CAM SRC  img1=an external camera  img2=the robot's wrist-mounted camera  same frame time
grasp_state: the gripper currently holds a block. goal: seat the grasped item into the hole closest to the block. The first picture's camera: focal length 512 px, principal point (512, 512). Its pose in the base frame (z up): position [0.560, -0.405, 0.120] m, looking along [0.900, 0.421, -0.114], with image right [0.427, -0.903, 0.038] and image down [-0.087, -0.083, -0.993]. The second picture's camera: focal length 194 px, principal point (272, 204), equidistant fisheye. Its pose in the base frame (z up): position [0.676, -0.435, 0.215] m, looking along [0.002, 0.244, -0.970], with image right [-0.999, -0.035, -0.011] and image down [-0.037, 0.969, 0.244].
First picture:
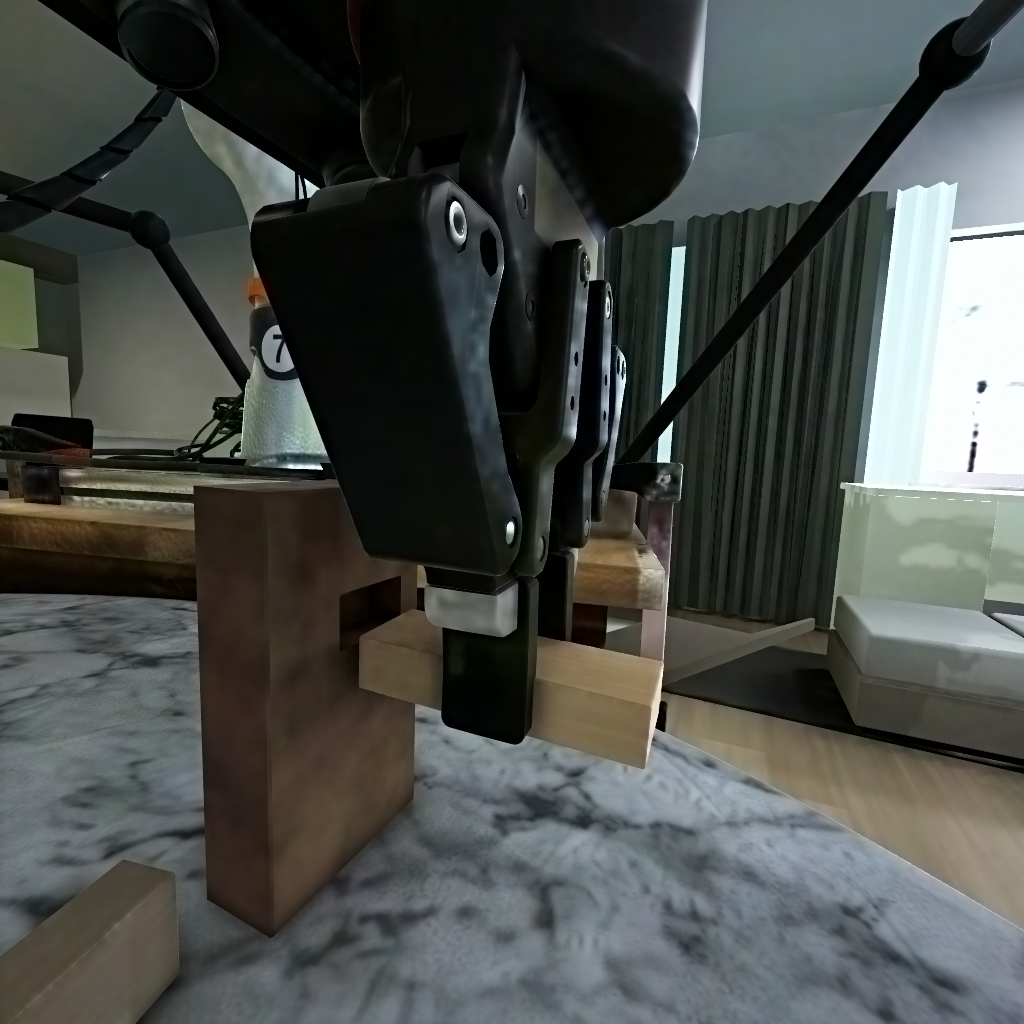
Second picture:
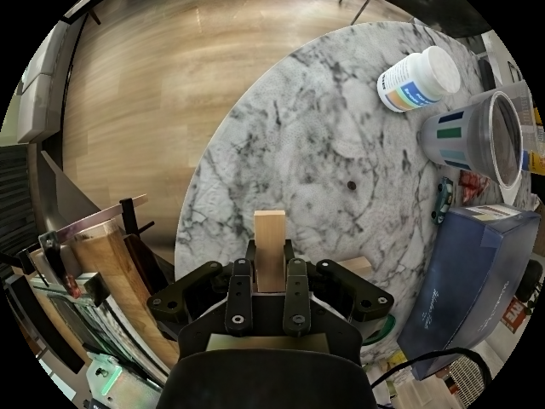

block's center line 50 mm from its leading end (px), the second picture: (270, 241)
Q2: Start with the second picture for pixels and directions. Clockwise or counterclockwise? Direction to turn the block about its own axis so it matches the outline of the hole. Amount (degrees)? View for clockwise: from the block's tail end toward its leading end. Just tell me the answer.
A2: clockwise, 1.4°
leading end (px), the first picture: (386, 645)
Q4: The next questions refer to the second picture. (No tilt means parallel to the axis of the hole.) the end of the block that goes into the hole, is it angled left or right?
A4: right
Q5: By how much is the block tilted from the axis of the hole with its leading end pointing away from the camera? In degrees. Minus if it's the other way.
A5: -1.8
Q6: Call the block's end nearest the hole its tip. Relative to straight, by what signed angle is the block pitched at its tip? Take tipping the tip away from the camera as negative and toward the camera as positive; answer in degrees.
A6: +1.8°
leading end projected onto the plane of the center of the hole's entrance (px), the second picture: (271, 292)
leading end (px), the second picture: (271, 287)
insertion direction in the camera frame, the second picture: [-0.03, 0.97, 0.24]
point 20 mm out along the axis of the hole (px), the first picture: (430, 622)
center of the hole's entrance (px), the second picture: (270, 298)
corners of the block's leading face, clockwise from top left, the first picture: (358, 635), (411, 608), (410, 653), (357, 688)
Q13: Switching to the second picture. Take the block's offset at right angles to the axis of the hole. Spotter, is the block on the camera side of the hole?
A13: No
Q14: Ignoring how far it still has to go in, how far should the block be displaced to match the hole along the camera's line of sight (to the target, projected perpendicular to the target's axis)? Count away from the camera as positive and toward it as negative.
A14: -9.2 mm
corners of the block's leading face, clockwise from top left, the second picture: (258, 283), (284, 283), (285, 291), (258, 292)
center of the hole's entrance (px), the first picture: (372, 610)
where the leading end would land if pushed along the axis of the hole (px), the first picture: (371, 641)
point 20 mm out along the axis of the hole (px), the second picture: (271, 281)
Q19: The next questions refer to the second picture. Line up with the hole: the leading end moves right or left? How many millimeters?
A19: left, 0.3 mm
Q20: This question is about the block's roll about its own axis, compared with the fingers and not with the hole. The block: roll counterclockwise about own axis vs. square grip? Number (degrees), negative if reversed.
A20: 1.0
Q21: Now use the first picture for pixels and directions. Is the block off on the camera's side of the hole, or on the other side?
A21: the other side
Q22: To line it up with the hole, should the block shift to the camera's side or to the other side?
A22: the camera's side
